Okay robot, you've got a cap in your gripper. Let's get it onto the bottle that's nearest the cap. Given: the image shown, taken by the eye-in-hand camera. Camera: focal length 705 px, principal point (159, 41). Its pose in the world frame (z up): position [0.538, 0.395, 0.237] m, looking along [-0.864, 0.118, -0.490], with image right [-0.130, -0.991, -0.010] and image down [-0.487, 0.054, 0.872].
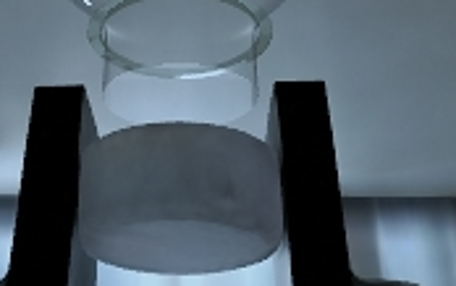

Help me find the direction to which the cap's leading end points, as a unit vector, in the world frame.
[-0.07, 0.00, -1.00]

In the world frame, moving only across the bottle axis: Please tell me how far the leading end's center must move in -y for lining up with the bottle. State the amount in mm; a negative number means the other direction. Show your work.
Move right ≈ 0.1 mm, along [-0.10, -0.99, 0.00]
Move away from the camera ≈ -2.0 mm, along [-0.99, 0.10, 0.00]
y: 0.1 × -0.99 + -2.0 × 0.1 = -0.3 mm
So: 0.3

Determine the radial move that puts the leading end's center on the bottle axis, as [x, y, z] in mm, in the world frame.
[1.9, -0.3, 0.0]

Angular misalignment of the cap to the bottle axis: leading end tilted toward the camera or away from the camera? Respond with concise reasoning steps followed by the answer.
Leading end at (179, 166)
10 mm back along its center line: (179, 236)
If it were straight, that would be at (179, 238)
The difference has a component of 1.3 px toward the camera
At about 1.87 px/mm, that's 1.3 / 1.87 = 0.7 mm
Its rear end leans asin(0.7 / 10) = 4° that way, so its leading end points away from the camera
So: Away

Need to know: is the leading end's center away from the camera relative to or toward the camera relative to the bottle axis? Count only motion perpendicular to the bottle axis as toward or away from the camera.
Away

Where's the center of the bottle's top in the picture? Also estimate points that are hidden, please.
(179, 99)

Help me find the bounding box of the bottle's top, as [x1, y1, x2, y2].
[102, 63, 258, 128]

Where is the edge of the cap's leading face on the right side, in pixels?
(281, 166)

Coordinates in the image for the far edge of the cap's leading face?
(179, 203)

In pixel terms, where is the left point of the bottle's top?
(101, 99)

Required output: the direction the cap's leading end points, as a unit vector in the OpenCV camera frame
[0.02, -0.83, 0.55]

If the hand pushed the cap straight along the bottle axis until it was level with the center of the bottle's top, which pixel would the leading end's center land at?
(178, 104)

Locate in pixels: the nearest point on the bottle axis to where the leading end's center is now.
(180, 161)
